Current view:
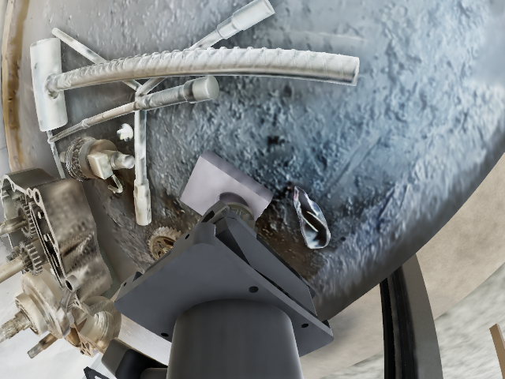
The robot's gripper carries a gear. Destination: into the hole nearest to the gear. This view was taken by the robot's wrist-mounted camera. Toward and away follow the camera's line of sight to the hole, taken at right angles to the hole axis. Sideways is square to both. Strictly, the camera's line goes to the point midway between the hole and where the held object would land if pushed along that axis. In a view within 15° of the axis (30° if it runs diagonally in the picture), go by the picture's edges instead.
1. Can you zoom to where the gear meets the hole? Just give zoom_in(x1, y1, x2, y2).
zoom_in(180, 150, 280, 250)
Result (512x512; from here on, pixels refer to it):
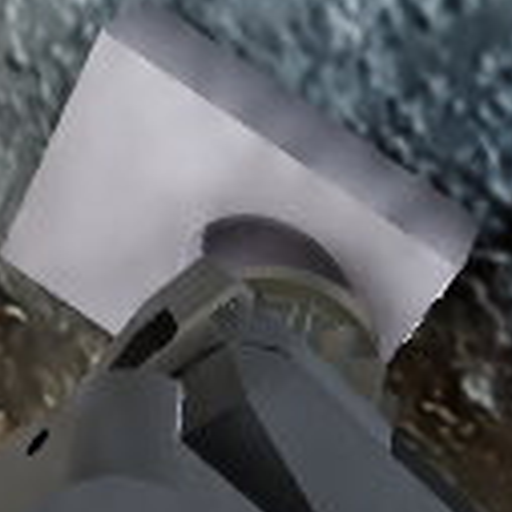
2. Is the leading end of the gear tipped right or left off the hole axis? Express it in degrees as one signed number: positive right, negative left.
-10
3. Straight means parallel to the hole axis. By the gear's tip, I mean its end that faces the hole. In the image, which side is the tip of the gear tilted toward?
Left
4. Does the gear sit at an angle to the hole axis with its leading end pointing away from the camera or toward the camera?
Toward
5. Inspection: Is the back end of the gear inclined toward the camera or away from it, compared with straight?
The back end is inclined 4° away from the camera.
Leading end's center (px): (286, 339)
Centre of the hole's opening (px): (263, 298)
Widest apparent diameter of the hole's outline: 190 px
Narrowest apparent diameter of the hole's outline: 148 px
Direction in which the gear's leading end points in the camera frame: [0.17, -0.59, 0.79]
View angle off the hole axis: 39 degrees
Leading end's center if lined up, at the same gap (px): (245, 324)
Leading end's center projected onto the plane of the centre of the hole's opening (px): (302, 312)
